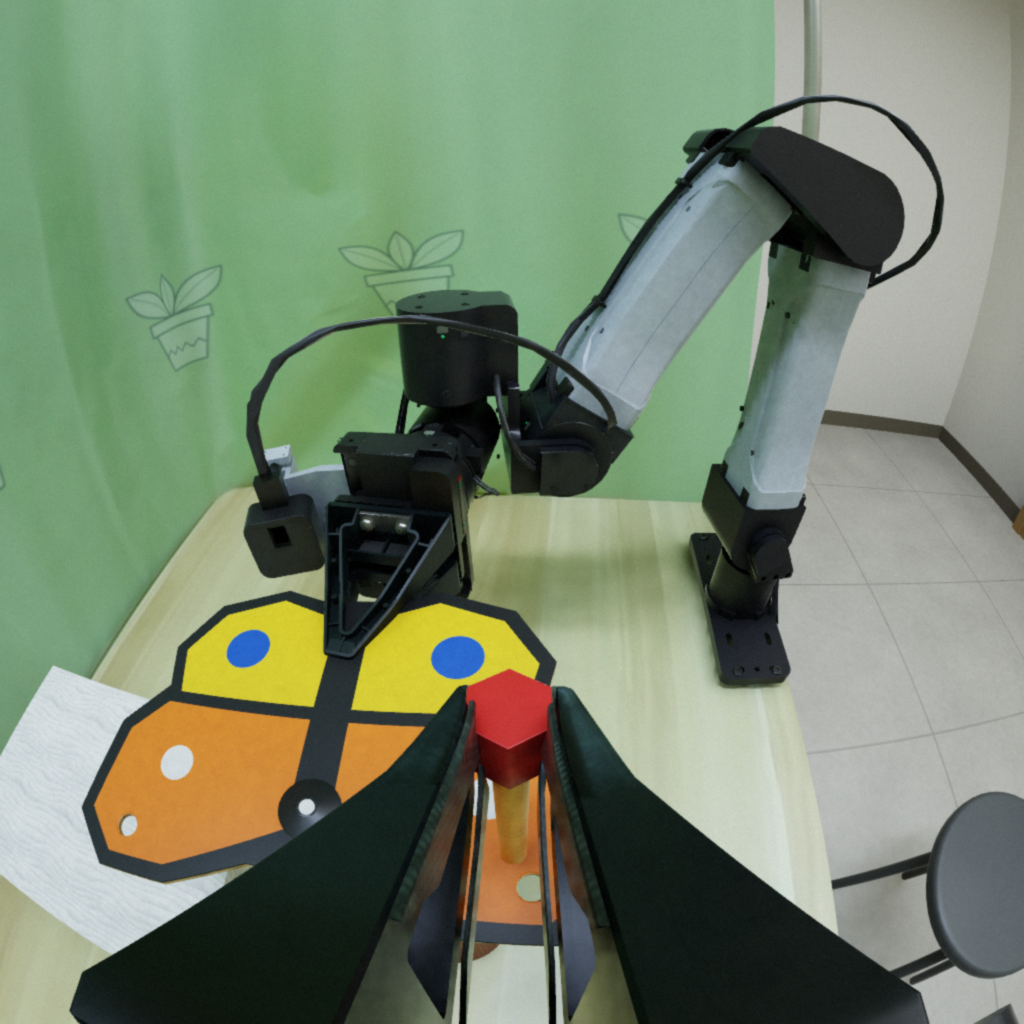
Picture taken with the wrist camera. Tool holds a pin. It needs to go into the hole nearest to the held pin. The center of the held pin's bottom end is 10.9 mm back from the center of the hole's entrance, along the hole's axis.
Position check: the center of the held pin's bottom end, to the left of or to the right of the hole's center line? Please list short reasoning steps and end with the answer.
Lower end at [513, 853], hole at [532, 887]
Gap along the axis ≈ 10.9 mm
Pushed straight in, it lands at [513, 861]
Its miss has a component of 17.9 px left
Scale that way ≈ 3.23 px/mm
Offset = 17.9 / 3.23 = 5.5 mm
Answer: left
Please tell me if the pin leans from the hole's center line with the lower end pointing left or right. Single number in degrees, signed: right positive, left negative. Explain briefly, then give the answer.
Lower end at [513, 853]
50 mm back along its center line: [511, 785]
If it were straight, that would be at [508, 799]
The difference has a component of 3.0 px right
At about 4.63 px/mm, that's 3.0 / 4.63 = 0.6 mm
Its top leans asin(0.6 / 50) = 1° that way, so its lower end points left
Answer: -1
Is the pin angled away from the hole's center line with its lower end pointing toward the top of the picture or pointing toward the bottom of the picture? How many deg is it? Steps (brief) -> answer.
Lower end at [513, 853]
50 mm back along its center line: [511, 785]
If it were straight, that would be at [508, 799]
The difference has a component of 13.8 px toward the top of the picture
At about 4.11 px/mm, that's 13.8 / 4.11 = 3.4 mm
Its top leans asin(3.4 / 50) = 4° that way, so its lower end points toward the bottom of the picture
Answer: 4° down
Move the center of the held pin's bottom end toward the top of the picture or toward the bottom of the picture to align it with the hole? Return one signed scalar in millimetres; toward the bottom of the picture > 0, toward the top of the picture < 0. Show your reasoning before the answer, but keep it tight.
Lower end at [513, 853], hole at [532, 887]
Gap along the axis ≈ 10.9 mm
Pushed straight in, it lands at [513, 861]
Its miss has a component of 25.8 px toward the top of the picture
Scale that way ≈ 2.9 px/mm
Offset = 25.8 / 2.9 = 8.9 mm
Answer: 8.9
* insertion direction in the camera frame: [0.02, 0.79, 0.61]
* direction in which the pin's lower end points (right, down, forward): [0.01, 0.83, 0.56]
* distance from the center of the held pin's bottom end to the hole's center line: 10.5 mm
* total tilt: 4°
